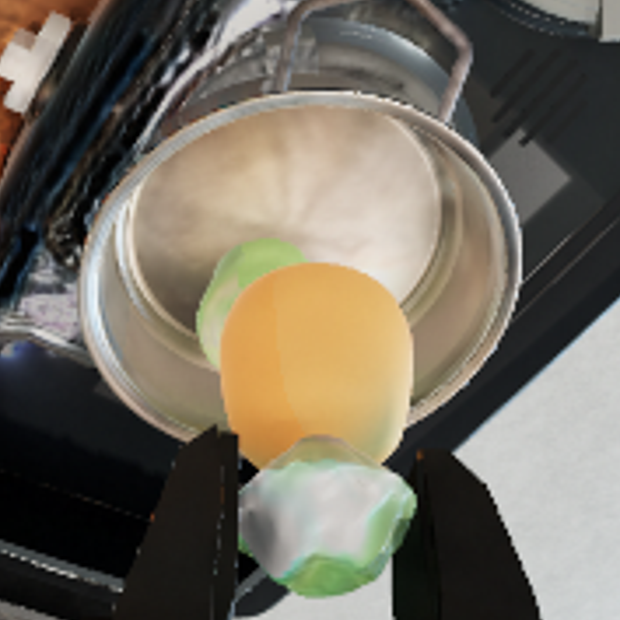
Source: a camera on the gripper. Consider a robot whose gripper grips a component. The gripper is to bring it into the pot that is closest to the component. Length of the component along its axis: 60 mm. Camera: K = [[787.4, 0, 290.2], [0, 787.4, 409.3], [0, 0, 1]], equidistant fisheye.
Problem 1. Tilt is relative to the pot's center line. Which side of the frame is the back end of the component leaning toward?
Left

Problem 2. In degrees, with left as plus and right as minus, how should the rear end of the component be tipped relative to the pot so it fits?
-8°

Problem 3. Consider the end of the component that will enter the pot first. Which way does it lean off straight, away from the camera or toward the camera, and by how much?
Toward the camera, 3°
